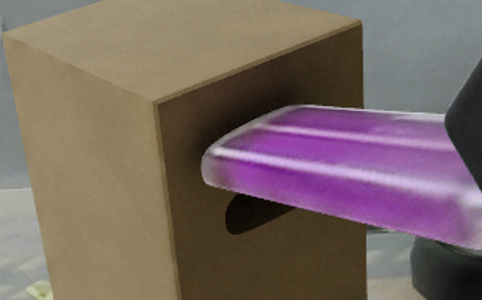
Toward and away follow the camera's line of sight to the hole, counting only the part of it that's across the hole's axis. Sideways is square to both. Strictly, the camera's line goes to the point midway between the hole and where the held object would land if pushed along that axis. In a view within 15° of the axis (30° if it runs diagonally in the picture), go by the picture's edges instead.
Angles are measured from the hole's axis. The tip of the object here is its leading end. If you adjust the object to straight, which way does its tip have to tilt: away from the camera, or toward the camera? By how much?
Toward the camera, 7 degrees
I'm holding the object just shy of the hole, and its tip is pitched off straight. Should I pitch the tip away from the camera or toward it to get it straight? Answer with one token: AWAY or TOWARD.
TOWARD
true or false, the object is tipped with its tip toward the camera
false
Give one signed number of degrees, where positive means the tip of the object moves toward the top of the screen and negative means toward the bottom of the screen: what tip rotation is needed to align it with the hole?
11
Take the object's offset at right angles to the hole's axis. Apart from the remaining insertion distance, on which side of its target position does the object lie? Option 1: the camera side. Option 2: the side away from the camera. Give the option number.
1
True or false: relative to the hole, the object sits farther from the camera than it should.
False
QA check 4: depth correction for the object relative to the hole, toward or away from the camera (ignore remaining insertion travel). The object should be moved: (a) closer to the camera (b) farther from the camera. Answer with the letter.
b
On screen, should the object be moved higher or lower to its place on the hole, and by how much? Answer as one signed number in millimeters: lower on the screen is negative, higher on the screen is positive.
-5 mm
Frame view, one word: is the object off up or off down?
up
